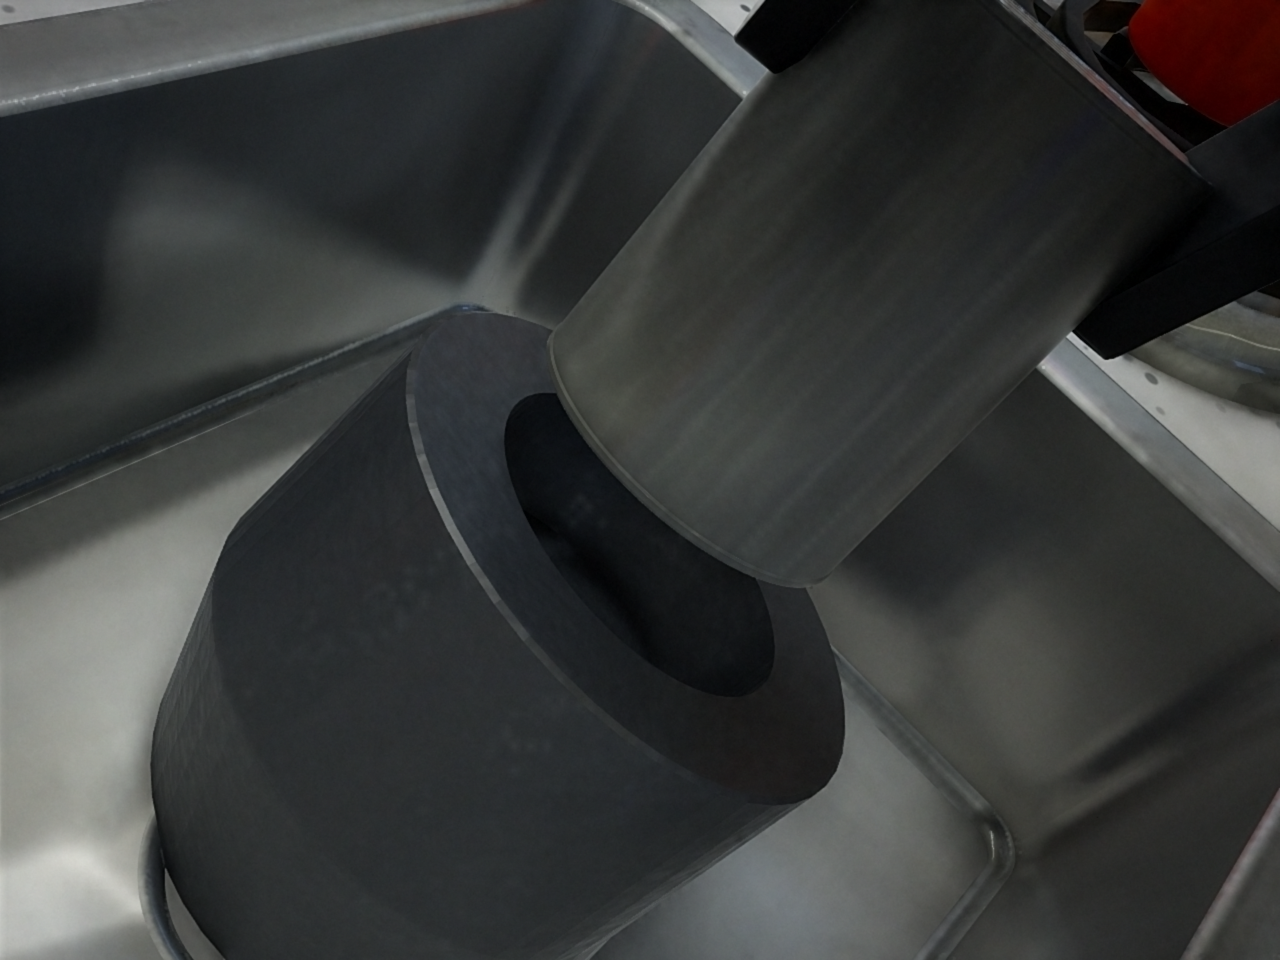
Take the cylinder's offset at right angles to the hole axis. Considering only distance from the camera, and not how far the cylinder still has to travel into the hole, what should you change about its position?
Move it farther from the camera
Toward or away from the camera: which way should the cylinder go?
Away from the camera
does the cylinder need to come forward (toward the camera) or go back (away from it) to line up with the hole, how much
back, 2.4 mm
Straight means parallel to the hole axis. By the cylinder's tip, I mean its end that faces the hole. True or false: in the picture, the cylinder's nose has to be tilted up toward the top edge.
True
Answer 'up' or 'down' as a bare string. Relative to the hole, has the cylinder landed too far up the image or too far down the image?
up
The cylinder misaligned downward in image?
No
